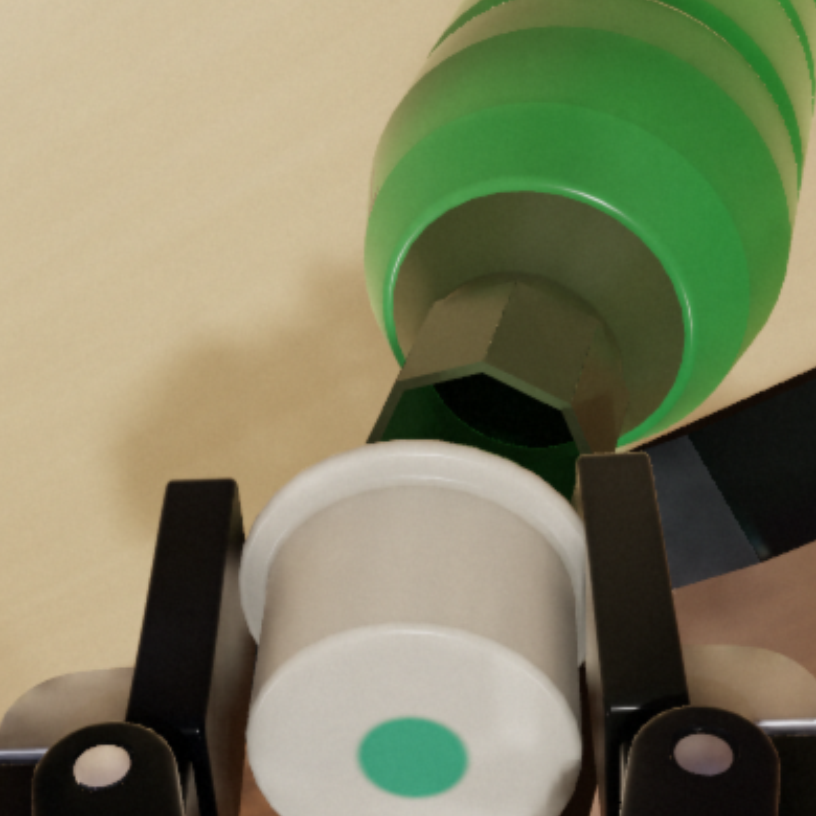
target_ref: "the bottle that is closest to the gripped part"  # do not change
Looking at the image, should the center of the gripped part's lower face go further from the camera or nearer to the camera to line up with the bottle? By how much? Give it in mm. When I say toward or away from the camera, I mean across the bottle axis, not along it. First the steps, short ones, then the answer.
Leading end at (421, 583), bottle at (481, 467)
Gap along the axis ≈ 39.5 mm
Pushed straight on, it lands at (504, 377)
Its miss has a component of 92.0 px nearer to the camera
Scale that way ≈ 7.01 px/mm
Offset = 92.0 / 7.01 = 13.1 mm
Final answer: Further, 13.1 mm
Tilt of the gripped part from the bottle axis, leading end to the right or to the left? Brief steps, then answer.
Leading end at (421, 583)
20 mm back along its center line: (412, 730)
If it were straight, that would be at (367, 717)
The difference has a component of 46.9 px to the right
At about 11.17 px/mm, that's 46.9 / 11.17 = 4.2 mm
Its tail end leans asin(4.2 / 20) = 12° that way, so its leading end points to the left
Final answer: Left
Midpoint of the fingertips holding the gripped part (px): (414, 538)
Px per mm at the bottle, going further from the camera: 6.8
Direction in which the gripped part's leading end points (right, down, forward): [0.07, -0.52, 0.85]
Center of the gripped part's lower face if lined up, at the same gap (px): (398, 681)
